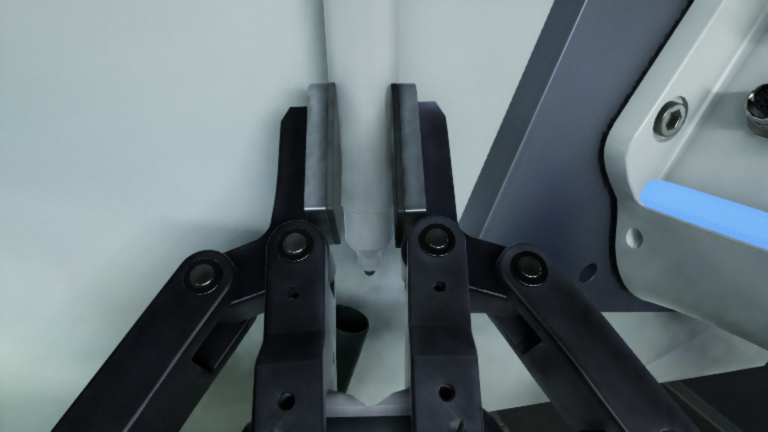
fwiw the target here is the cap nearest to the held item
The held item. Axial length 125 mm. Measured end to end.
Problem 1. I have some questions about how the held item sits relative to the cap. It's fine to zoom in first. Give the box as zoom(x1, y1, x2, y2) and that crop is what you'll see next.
zoom(300, 170, 480, 350)
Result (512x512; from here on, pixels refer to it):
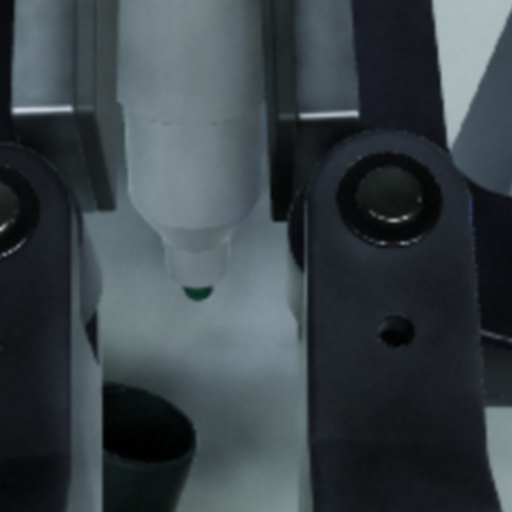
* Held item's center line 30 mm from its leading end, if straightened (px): [277, 69]
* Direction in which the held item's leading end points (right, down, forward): [0.00, 0.83, 0.56]
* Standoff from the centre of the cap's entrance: 18 mm
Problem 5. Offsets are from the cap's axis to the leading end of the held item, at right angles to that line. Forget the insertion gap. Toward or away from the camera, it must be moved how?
Toward the camera
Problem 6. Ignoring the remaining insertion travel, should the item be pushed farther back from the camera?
No.
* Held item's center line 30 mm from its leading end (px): [192, 83]
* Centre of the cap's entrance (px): [133, 423]
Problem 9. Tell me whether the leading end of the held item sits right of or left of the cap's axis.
Right
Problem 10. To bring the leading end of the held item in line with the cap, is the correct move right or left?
Left
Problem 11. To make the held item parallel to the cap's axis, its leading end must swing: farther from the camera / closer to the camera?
Closer
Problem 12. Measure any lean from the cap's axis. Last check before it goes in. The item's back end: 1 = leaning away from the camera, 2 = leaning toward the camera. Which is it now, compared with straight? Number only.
2
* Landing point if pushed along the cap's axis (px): [156, 418]
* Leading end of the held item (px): [198, 296]
